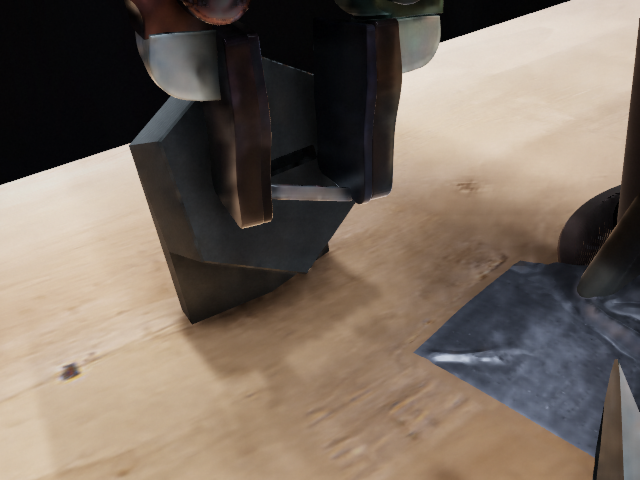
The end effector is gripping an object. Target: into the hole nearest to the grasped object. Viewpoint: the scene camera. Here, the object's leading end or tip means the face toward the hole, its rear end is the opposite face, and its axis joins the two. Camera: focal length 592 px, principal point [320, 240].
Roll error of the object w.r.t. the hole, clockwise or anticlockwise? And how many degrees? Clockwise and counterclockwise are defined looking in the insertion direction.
clockwise, 22°

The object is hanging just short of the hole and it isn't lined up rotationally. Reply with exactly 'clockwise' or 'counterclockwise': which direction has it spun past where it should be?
clockwise

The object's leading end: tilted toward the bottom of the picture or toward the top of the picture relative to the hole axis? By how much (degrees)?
up, 1°

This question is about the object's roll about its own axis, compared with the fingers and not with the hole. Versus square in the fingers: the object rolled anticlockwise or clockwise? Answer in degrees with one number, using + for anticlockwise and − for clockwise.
-13

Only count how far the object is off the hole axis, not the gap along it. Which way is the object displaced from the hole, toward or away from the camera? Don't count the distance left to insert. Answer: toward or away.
toward

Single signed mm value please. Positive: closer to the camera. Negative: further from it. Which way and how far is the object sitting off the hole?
1
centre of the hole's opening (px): [274, 167]
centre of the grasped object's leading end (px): [290, 191]
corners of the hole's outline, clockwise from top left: [227, 177], [313, 144], [317, 158], [232, 192]
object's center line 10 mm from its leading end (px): [315, 193]
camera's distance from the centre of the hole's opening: 14.0 cm
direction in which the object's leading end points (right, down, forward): [-0.56, -0.12, 0.82]
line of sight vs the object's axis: 31°
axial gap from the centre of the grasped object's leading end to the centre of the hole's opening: 10 mm
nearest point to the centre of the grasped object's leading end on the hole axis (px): [295, 166]
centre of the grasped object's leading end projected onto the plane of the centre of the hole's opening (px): [269, 190]
